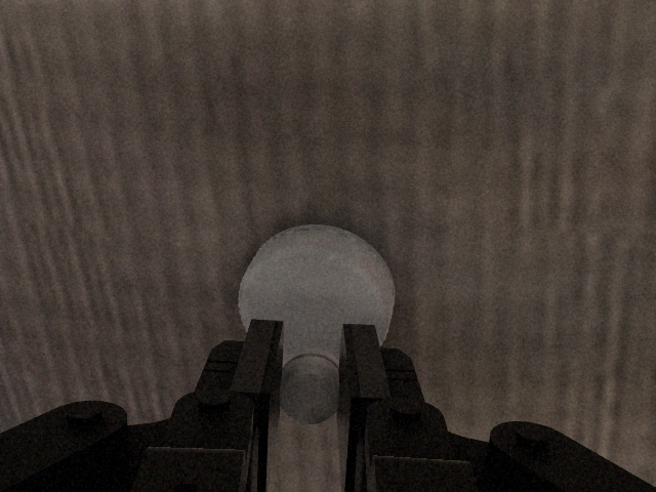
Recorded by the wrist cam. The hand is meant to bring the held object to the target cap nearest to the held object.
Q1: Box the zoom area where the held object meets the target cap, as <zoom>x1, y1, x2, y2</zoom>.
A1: <zoom>160, 110, 460, 410</zoom>
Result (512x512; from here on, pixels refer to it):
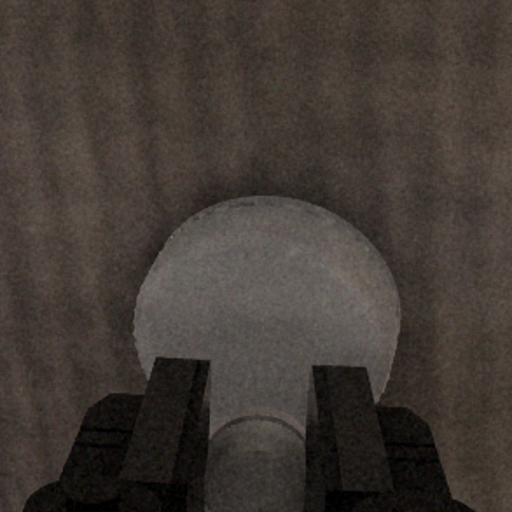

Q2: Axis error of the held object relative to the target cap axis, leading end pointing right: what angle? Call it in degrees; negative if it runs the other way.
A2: -6

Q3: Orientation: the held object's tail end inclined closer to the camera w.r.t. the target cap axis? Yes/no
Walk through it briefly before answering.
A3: If it were straight, the held object would be seen about 39° from end-on
It's seen about 27° from end-on
Its tail end leans 39 - 27 = 12° closer to the camera, so its leading end points farther from the camera
Final answer: yes
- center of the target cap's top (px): (257, 352)
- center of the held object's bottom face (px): (258, 455)
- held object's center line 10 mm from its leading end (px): (255, 493)
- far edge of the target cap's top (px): (224, 449)
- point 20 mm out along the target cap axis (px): (226, 433)
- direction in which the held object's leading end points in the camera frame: [0.01, -0.30, 0.95]

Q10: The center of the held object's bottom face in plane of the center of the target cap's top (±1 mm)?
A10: no
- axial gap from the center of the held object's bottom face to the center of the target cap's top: 21.0 mm
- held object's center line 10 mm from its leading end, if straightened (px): (241, 504)
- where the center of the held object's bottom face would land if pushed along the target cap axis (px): (287, 367)
